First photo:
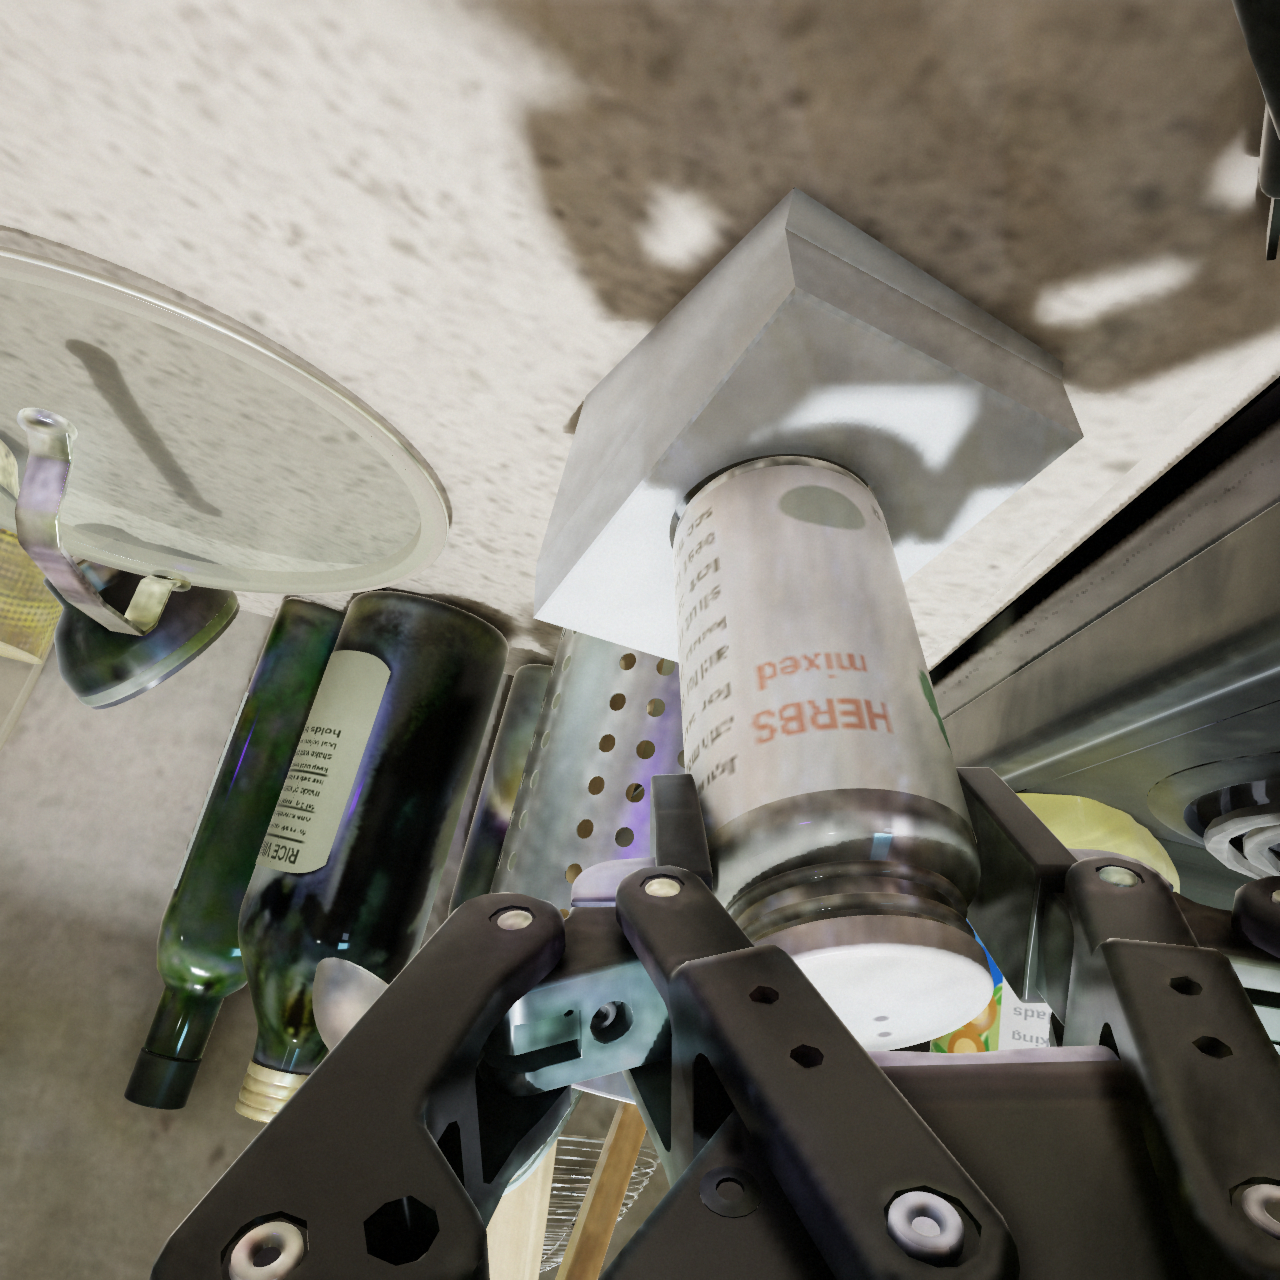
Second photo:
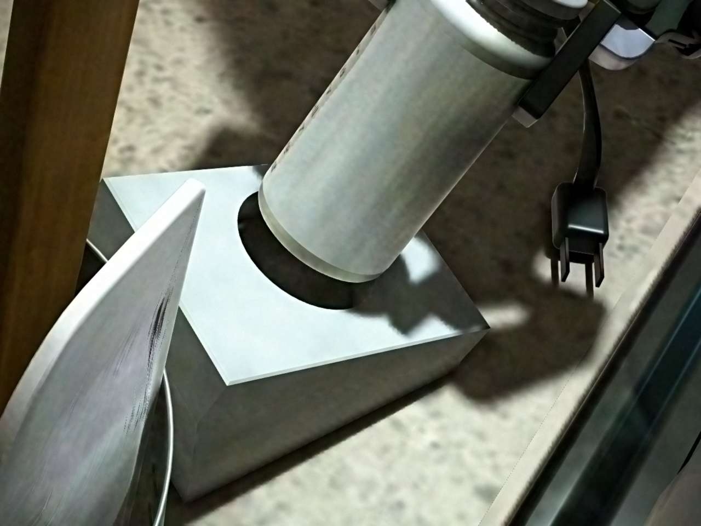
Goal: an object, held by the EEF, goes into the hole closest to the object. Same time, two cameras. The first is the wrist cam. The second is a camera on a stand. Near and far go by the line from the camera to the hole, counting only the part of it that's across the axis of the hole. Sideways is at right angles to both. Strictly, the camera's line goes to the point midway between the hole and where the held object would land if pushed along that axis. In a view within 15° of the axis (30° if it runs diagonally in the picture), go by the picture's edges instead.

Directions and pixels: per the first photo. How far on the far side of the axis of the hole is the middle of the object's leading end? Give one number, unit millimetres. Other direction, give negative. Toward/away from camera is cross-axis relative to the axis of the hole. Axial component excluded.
-4
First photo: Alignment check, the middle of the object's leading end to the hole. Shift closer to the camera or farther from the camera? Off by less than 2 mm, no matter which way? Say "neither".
farther
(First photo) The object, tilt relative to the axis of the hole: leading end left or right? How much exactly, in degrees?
1.4° left
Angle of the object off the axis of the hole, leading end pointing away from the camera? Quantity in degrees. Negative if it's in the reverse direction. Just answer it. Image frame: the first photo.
7.0
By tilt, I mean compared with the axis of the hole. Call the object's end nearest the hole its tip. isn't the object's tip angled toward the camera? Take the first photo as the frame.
no
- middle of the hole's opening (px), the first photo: (773, 530)
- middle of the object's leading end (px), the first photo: (776, 532)
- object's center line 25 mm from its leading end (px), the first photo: (789, 614)
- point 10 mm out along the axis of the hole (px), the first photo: (778, 564)
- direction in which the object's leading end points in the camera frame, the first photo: [-0.02, -0.74, 0.67]
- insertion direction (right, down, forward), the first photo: [-0.02, -0.82, 0.58]
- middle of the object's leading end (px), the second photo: (318, 232)
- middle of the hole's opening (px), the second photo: (307, 247)
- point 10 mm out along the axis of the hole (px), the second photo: (324, 225)
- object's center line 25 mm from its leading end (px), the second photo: (363, 172)
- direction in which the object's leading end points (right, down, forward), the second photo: [-0.54, 0.69, 0.49]
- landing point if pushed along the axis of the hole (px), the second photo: (311, 241)
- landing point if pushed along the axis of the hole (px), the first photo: (774, 518)
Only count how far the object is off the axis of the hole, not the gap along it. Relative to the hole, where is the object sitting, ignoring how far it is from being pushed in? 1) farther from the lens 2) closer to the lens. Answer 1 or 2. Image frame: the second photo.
1
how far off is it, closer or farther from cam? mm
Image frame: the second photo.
farther, 4 mm
